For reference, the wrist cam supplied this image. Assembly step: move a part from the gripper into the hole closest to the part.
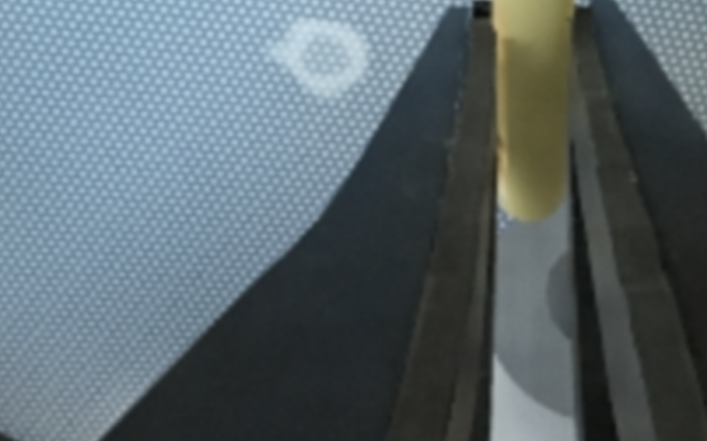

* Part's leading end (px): (530, 200)
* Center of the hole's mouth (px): (595, 293)
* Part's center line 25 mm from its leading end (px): (532, 40)
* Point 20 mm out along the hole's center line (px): (604, 192)
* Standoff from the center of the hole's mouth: 19.5 mm
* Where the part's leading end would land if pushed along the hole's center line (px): (528, 299)
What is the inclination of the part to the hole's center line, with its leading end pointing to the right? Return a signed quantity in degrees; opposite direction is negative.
0
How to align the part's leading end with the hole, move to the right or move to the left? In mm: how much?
Right, 8.3 mm
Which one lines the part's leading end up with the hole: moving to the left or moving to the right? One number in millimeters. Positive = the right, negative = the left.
+8.3
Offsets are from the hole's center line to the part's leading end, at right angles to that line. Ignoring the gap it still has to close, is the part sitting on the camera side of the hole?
Yes
